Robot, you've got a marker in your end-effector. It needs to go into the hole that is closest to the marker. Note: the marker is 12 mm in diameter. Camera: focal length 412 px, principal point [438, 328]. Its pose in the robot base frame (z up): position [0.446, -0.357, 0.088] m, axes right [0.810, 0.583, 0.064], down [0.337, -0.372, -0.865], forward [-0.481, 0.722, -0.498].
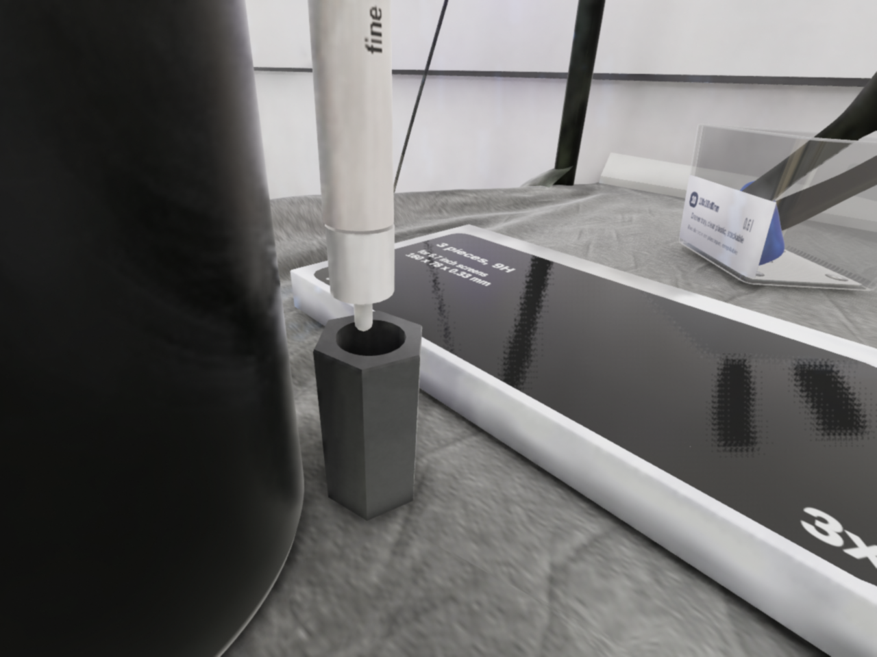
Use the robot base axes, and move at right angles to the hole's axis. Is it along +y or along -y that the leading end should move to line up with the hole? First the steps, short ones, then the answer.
Move right ≈ 1.4 mm, along [0.71, 0.71, 0.00]
Move farther from the camera ≈ 2.4 mm, along [-0.71, 0.71, 0.00]
y: 1.4 × 0.71 + 2.4 × 0.71 = 2.7 mm
Answer: +y

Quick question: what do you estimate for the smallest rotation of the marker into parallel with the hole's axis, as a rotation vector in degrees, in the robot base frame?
[-1, 0, 0]

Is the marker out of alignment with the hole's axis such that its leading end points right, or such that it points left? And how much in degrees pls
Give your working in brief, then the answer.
Leading end at [364, 329]
30 mm back along its center line: [357, 171]
If it were straight, that would be at [359, 171]
The difference has a component of 1.4 px left
At about 6.26 px/mm, that's 1.4 / 6.26 = 0.2 mm
Its upper end leans asin(0.2 / 30) = 0° that way
Answer: 0°

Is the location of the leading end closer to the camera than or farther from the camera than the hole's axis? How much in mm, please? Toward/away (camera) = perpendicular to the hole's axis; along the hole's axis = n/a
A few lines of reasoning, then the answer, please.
Leading end at [364, 329], hole at [371, 336]
Gap along the axis ≈ 3.0 mm
Pushed straight in, it lands at [364, 342]
Its miss has a component of 6.1 px closer to the camera
Scale that way ≈ 2.55 px/mm
Offset = 6.1 / 2.55 = 2.4 mm
Answer: closer, 2.4 mm

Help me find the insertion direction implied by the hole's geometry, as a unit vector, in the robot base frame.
[0.00, 0.00, -1.00]

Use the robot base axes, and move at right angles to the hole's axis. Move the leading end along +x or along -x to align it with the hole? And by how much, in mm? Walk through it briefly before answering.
Move right ≈ 1.4 mm, along [0.71, 0.71, 0.00]
Move farther from the camera ≈ 2.4 mm, along [-0.71, 0.71, 0.00]
x: 1.4 × 0.71 + 2.4 × -0.71 = -0.7 mm
Answer: -x, 0.7 mm

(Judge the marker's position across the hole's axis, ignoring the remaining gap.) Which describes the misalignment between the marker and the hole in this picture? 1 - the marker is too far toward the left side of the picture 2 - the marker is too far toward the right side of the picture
1

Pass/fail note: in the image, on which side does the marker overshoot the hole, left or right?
Left
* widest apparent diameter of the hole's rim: 70 px
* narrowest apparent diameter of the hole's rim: 36 px
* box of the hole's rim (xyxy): [335, 319, 405, 355]
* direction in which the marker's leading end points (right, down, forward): [-0.06, 0.86, 0.51]
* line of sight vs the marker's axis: 59°
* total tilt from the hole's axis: 1°
